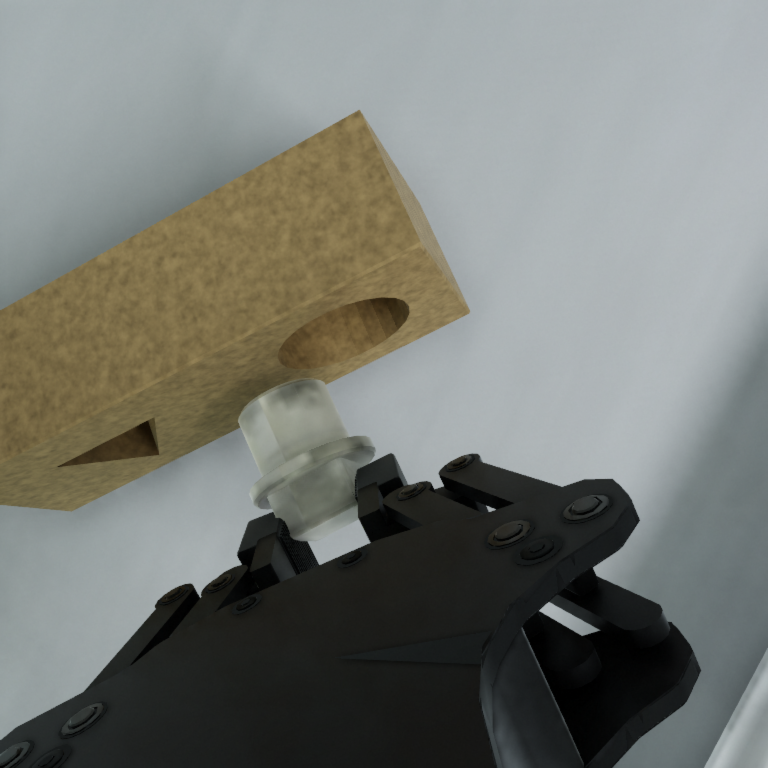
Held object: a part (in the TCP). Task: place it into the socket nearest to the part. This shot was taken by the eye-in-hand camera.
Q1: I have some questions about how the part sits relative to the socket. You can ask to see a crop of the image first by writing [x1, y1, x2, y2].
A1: [0, 190, 470, 660]
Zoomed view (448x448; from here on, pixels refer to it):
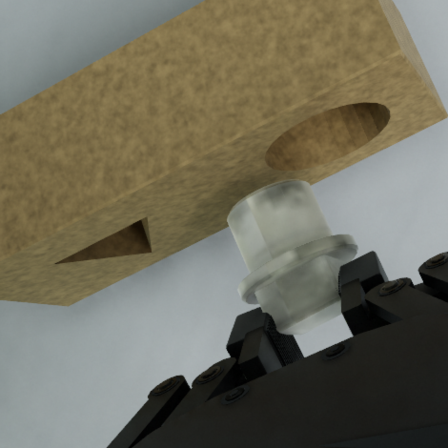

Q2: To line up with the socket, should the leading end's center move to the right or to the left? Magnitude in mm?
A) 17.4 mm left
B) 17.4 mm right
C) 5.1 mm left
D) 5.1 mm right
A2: B

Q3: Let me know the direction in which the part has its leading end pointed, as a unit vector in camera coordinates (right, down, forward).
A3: [-0.43, -0.86, 0.28]

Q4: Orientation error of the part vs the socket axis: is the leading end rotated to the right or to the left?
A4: left

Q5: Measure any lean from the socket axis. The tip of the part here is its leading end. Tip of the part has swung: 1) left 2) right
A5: 1

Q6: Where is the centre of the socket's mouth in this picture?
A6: [328, 138]

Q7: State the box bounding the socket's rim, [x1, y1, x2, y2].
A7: [264, 102, 390, 170]

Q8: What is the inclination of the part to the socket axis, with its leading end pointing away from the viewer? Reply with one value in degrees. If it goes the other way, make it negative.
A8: -1

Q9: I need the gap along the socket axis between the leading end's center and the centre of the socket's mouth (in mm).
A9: 8.4

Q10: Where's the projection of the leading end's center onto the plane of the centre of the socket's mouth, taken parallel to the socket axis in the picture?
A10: [254, 166]

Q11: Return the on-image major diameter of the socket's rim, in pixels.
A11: 135

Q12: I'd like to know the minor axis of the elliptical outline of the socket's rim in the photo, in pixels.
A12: 49

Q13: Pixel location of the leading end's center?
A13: [267, 199]

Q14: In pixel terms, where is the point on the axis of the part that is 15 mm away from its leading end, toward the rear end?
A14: [294, 260]
